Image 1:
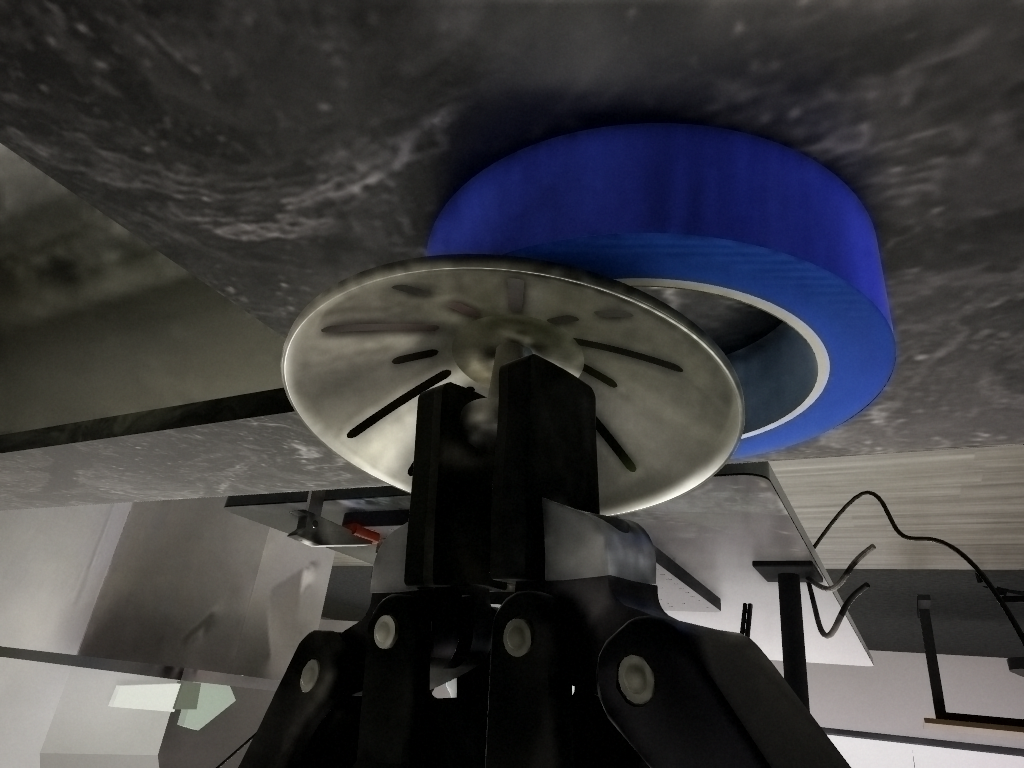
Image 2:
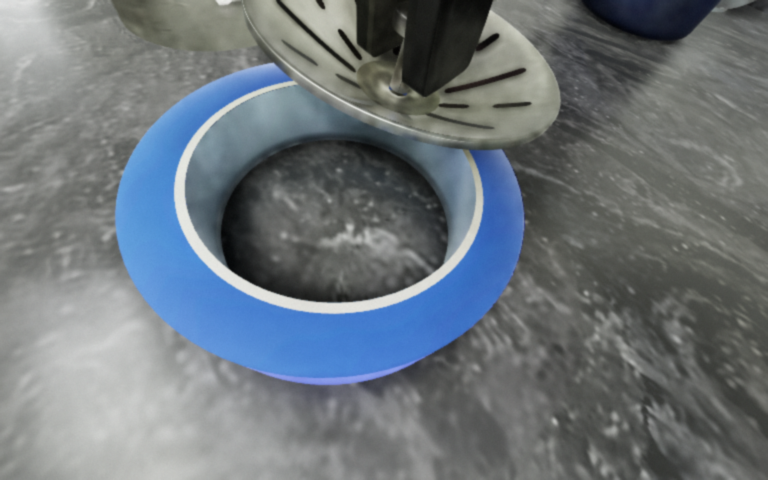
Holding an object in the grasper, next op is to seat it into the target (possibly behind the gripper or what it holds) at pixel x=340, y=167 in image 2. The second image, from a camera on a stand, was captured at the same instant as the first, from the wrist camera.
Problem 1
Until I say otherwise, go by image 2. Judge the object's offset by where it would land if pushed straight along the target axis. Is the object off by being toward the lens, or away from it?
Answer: Away from the lens, 30 mm.
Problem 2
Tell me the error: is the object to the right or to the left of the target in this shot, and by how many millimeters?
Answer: To the right, 14 millimeters
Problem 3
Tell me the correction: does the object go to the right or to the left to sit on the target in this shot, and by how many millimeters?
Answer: To the left, 14 millimeters
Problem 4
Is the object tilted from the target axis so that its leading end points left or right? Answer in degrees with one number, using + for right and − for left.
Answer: -7
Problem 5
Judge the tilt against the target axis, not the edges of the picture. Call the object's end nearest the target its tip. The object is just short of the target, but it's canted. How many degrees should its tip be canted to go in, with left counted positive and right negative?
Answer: -7°
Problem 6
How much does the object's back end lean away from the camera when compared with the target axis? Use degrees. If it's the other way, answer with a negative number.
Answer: 2
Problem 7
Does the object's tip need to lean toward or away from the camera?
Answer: It needs to lean away from the camera.
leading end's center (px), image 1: (519, 351)
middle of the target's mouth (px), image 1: (636, 383)
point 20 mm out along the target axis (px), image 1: (633, 464)
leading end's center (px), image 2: (398, 91)
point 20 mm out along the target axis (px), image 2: (341, 101)
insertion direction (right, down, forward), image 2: [-0.13, 0.50, 0.86]
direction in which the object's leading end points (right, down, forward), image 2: [-0.26, 0.51, 0.82]
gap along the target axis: 5 mm
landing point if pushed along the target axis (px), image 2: (395, 107)
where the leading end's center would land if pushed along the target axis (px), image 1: (521, 329)
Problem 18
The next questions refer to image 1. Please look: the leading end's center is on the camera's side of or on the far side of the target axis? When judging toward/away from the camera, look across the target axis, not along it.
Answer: camera's side
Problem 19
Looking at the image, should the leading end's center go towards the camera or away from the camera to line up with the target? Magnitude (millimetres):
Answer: away, 20 mm
